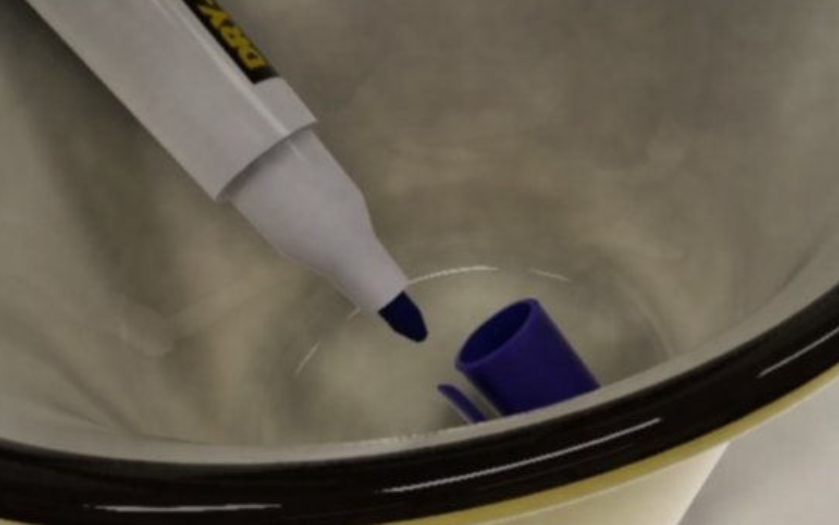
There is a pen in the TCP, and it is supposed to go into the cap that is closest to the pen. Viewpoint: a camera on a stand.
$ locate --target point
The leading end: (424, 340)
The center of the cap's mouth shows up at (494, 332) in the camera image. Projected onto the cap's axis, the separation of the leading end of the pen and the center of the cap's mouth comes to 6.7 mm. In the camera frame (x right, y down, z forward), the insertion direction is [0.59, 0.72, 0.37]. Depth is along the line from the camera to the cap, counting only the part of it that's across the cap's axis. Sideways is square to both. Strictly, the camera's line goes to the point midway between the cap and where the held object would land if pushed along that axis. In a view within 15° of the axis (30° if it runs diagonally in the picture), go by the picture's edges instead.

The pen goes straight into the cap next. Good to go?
Not yet. Shift the pen 8.3 mm right and 3.3 mm farther from the camera. Then guide it straight in.
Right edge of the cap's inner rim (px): (528, 303)
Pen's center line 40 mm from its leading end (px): (191, 74)
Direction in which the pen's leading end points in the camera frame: [0.58, 0.73, 0.36]
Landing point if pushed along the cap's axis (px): (455, 375)
